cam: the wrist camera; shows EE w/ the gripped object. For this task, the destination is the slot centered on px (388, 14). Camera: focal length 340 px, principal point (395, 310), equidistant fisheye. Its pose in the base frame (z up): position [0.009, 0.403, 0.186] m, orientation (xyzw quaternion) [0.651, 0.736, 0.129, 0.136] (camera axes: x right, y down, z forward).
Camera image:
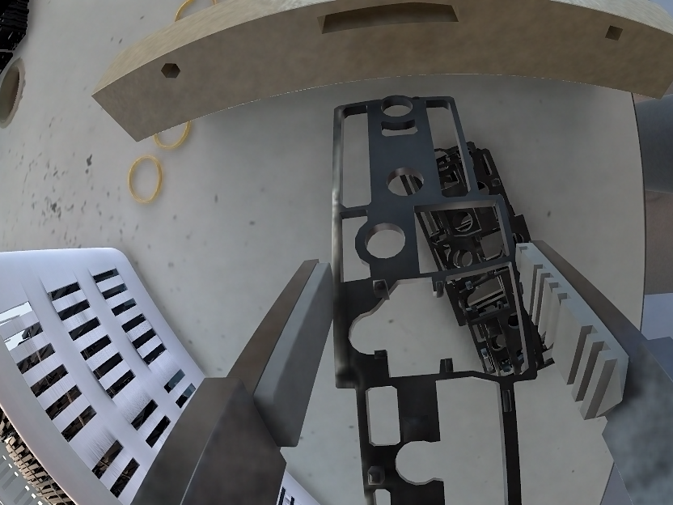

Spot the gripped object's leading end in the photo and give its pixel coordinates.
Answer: (393, 99)
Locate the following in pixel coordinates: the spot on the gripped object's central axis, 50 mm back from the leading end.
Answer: (407, 225)
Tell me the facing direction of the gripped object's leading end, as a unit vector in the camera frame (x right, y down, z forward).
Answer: [-0.08, -0.96, 0.27]
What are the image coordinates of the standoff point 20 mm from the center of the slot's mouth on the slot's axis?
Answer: (391, 45)
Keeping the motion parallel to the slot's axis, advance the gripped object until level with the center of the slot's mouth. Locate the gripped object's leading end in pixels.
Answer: (391, 77)
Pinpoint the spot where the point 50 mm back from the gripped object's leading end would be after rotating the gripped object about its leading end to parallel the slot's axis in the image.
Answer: (403, 229)
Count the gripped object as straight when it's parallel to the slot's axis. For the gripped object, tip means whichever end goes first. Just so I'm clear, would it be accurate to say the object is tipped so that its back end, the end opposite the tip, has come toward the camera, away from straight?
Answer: Yes
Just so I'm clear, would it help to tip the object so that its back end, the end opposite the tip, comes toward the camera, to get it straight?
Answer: No
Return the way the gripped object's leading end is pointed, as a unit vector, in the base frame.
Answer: [-0.78, -0.19, -0.60]
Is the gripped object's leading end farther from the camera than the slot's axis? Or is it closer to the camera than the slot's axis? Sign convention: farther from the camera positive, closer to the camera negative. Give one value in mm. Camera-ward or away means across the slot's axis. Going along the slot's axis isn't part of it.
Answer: 27
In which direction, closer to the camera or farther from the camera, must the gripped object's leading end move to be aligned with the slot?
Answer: Closer
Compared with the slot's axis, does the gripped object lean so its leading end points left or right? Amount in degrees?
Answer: Left, 1°
